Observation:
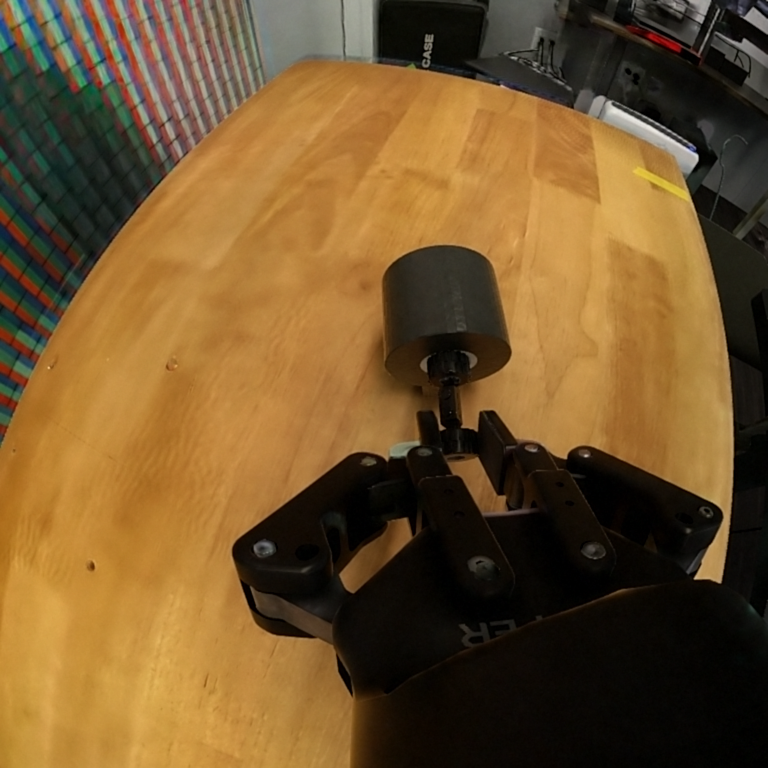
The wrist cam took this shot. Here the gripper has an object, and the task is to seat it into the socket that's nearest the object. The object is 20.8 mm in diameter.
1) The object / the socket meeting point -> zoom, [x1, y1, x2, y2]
[340, 240, 550, 450]
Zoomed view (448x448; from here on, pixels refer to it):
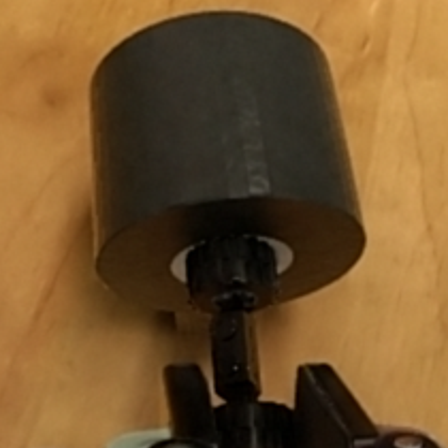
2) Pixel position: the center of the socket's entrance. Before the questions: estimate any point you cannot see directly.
(232,263)
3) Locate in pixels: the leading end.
(229,254)
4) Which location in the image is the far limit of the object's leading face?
(232,274)
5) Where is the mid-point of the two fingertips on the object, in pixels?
(244,407)
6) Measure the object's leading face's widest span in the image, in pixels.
90
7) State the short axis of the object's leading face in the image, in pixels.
40
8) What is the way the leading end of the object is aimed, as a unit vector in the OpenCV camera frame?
[-0.02, -0.92, 0.40]
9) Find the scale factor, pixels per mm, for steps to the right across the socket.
4.2
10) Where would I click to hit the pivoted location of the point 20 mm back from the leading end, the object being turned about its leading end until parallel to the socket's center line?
(238,337)
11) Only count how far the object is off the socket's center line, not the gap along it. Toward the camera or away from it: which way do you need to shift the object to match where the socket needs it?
Away
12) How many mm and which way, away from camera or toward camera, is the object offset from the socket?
8.9 mm toward the camera.
